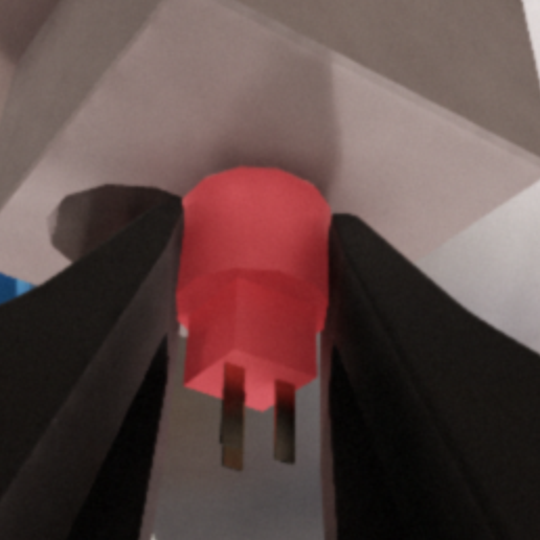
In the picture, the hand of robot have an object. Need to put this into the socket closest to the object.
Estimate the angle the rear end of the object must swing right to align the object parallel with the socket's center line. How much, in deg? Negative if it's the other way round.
-1

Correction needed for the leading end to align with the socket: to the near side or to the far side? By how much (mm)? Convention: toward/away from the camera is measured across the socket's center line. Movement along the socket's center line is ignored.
Far side, 9.1 mm
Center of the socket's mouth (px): (135, 237)
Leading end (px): (255, 208)
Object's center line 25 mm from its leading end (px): (248, 415)
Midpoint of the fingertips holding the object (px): (254, 257)
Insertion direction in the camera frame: [0.05, -0.75, 0.66]
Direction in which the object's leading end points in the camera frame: [0.03, -0.74, 0.67]
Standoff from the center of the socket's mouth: 0.4 mm
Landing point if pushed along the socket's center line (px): (255, 206)
